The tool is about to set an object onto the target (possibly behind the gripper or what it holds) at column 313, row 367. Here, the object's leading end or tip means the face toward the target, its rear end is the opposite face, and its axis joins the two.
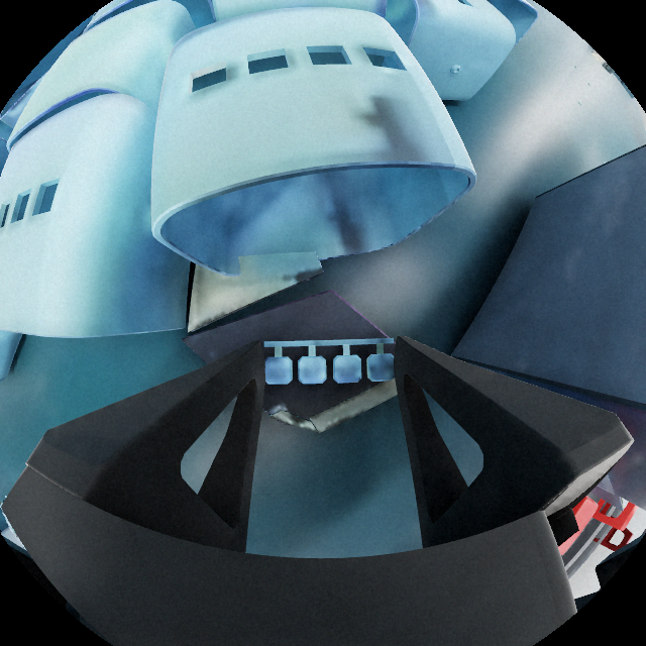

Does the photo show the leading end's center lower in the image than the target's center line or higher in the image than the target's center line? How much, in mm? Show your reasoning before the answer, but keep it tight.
Leading end at (329,361), target at (313,367)
Gap along the axis ≈ 6.3 mm
Pushed straight on, it lands at (328,358)
Its miss has a component of 8.5 px toward the top of the picture
Scale that way ≈ 2.38 px/mm
Offset = 8.5 / 2.38 = 3.6 mm
Answer: Higher, 3.6 mm

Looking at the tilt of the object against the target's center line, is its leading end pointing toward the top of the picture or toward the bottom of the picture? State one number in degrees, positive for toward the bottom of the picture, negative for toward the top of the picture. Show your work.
Leading end at (329,361)
10 mm back along its center line: (329,361)
If it were straight, that would be at (332,365)
The difference has a component of 4.4 px toward the top of the picture
At about 2.79 px/mm, that's 4.4 / 2.79 = 1.6 mm
Its rear end leans asin(1.6 / 10) = 9° that way, so its leading end points toward the bottom of the picture
Answer: 9
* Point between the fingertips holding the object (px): (329,353)
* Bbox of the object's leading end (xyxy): [264, 338, 394, 383]
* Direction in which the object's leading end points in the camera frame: [0.02, 0.14, 0.99]
